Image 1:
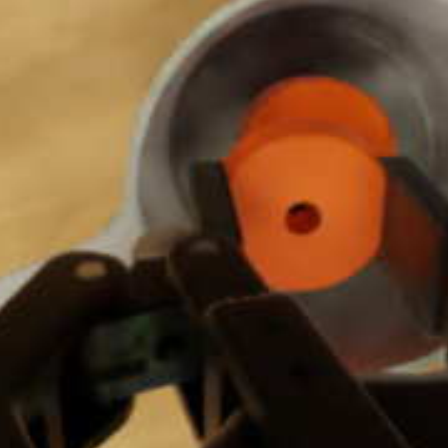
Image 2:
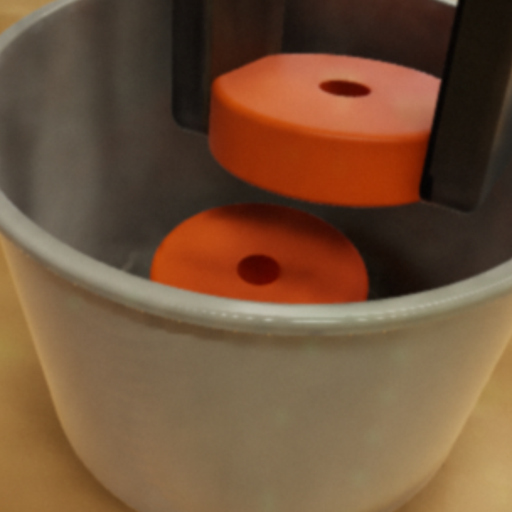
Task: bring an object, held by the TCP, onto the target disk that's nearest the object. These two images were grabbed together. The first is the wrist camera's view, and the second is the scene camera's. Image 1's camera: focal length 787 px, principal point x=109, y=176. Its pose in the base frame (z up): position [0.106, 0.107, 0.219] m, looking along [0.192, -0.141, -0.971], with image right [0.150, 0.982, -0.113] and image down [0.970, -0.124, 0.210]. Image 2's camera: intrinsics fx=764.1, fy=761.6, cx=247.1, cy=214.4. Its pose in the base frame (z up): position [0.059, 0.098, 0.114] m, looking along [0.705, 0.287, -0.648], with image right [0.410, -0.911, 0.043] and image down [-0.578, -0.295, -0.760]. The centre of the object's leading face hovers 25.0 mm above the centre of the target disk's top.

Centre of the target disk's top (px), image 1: x=318, y=154
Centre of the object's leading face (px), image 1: x=294, y=196
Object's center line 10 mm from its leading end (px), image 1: x=304, y=217
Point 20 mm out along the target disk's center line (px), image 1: x=331, y=171
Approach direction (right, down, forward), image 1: [0.11, -0.21, 0.97]
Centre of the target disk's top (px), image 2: x=259, y=269
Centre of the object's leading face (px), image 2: x=333, y=153
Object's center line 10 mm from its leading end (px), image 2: x=342, y=88
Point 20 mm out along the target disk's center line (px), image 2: x=266, y=175
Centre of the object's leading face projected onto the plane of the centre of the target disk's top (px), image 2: x=316, y=273
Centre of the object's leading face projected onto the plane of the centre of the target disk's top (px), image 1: x=283, y=172

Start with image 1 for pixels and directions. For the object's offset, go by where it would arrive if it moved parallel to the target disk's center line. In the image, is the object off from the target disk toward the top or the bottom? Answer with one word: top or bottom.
bottom

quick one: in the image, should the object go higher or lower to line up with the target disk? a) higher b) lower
a

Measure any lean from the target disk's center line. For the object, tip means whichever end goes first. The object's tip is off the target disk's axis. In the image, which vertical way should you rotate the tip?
Down

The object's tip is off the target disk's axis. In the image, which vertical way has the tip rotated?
Up

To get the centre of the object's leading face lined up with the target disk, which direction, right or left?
Right

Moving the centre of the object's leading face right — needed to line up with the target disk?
Yes

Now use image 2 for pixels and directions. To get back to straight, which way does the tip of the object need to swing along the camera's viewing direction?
Away from the camera

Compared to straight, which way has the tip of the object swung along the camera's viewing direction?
Toward the camera
